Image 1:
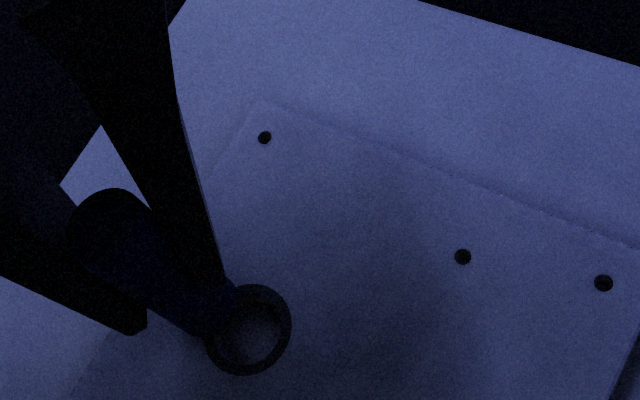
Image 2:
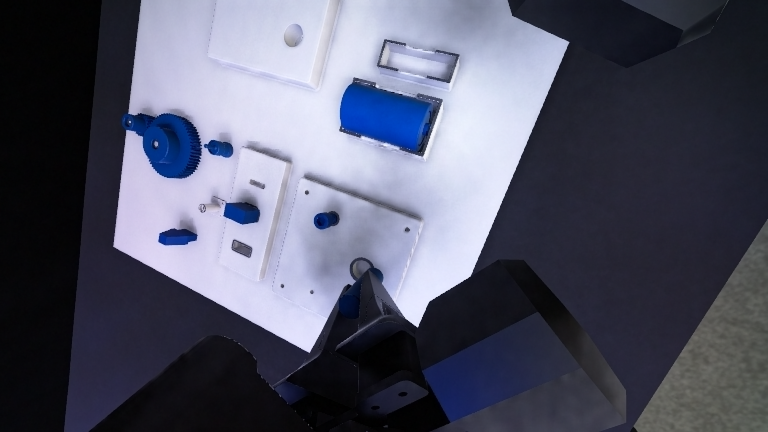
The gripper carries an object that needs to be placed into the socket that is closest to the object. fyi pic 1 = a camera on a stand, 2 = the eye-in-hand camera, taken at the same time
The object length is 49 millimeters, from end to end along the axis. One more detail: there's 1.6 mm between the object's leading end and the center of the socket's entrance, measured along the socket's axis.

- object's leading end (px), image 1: (207, 305)
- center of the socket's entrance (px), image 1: (246, 328)
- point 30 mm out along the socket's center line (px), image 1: (194, 291)
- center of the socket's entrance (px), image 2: (362, 270)
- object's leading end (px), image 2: (374, 276)
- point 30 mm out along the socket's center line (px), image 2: (347, 284)
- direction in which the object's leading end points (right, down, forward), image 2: [0.25, -0.12, 0.96]
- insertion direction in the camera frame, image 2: [0.25, -0.10, 0.96]
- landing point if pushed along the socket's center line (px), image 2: (374, 276)
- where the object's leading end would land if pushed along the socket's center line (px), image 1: (210, 307)

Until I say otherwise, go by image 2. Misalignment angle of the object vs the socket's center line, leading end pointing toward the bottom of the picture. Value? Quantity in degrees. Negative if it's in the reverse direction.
-1

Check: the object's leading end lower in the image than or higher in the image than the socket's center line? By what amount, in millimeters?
lower, 4 mm

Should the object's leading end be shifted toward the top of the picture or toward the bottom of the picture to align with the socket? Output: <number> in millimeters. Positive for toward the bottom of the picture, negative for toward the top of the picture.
-4

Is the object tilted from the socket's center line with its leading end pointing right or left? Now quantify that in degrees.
0°

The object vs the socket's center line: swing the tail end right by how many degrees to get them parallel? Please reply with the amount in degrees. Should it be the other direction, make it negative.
0
